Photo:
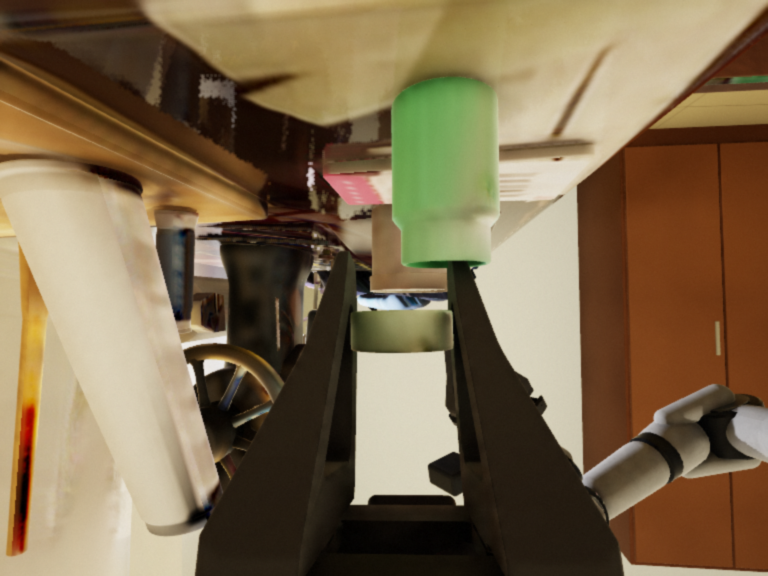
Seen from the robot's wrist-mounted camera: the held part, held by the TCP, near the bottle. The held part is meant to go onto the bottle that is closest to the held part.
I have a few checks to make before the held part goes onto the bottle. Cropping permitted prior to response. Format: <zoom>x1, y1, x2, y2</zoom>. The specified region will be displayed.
<zoom>280, 130, 560, 410</zoom>
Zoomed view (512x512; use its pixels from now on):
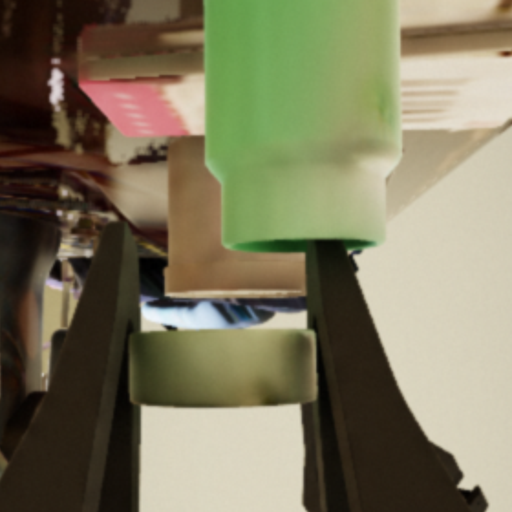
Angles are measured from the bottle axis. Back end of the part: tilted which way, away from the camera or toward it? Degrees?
Toward the camera, 2°
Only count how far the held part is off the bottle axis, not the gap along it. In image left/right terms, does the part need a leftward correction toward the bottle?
No
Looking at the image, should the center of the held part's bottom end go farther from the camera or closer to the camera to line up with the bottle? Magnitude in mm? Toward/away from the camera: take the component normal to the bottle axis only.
Can't tell exactly from this view: probably between 6 mm closer and 5 mm farther. I'd look again from closer, or from another side.
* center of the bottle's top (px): (302, 246)
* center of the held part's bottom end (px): (221, 331)
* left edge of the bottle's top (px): (221, 247)
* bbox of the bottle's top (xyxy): [221, 237, 385, 253]
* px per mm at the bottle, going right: 6.5
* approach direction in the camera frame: [0.00, -1.00, 0.04]
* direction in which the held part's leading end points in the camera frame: [-0.02, -1.00, 0.08]
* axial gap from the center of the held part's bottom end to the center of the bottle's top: 13 mm
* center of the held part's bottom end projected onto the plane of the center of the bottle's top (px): (221, 249)
